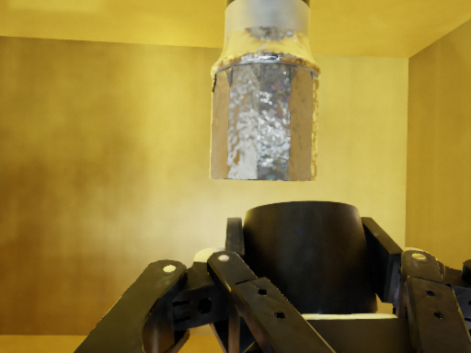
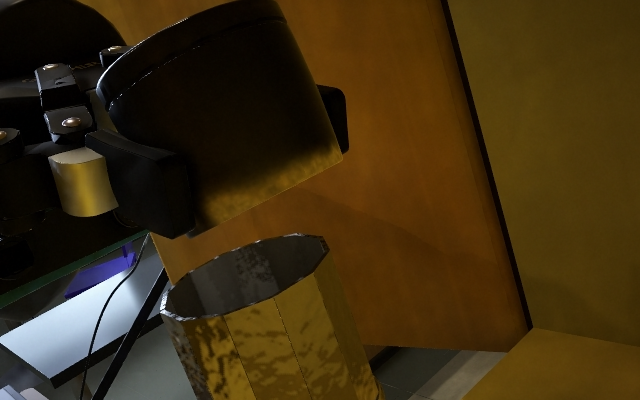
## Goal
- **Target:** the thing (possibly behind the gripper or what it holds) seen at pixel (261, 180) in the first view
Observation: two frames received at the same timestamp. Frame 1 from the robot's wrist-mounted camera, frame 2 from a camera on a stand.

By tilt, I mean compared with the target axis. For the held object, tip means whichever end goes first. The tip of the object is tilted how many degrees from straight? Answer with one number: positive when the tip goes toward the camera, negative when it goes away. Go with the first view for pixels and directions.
-15°
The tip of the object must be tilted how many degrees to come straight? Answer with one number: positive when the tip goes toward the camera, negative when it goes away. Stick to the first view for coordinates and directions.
+15°
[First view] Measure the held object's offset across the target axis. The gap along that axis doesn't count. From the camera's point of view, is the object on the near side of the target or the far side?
The near side.
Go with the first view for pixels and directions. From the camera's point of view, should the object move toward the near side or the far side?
Toward the far side.
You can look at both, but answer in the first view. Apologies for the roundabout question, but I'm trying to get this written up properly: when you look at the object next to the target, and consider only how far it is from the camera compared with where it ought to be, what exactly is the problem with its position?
It's too close to the camera
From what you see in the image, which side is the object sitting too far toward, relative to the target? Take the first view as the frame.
The right
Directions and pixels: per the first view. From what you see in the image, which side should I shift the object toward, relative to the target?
The left
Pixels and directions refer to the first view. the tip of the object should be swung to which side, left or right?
right
